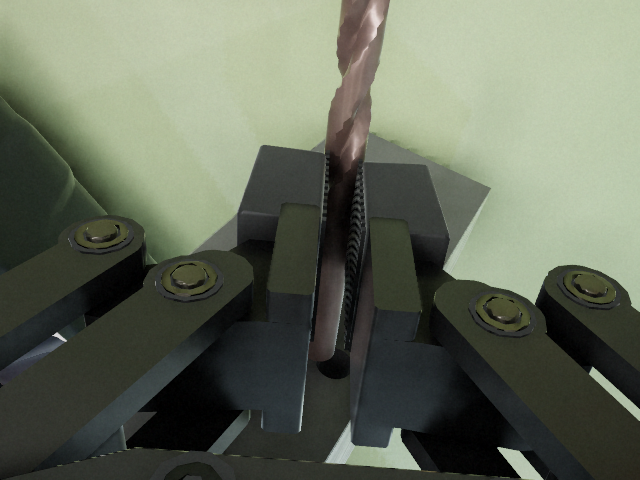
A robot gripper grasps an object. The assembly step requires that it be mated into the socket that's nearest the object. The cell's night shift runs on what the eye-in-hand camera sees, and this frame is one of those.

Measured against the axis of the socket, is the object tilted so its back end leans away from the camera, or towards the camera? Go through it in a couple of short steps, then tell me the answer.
If it were straight, the object would be seen about 37° from end-on
It's seen about 45° from end-on
Its back end leans 45 - 37 = 8° away from the camera, so its leading end points towards the camera
Answer: away
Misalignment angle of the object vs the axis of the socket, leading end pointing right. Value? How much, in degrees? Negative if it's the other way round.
6
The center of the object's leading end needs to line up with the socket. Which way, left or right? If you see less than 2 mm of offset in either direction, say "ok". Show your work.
Leading end at (318, 349), socket at (334, 363)
Gap along the axis ≈ 1.8 mm
Pushed straight in, it lands at (316, 355)
Its miss has a component of 19.2 px left
Scale that way ≈ 6.22 px/mm
Offset = 19.2 / 6.22 = 3.1 mm
Answer: right
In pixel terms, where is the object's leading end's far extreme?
(322, 338)
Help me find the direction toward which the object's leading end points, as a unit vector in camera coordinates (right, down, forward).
[-0.10, 0.82, 0.56]
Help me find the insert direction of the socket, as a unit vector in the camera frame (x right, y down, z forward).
[-0.17, 0.72, 0.68]
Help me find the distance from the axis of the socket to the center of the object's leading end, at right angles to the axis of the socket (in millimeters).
3.1
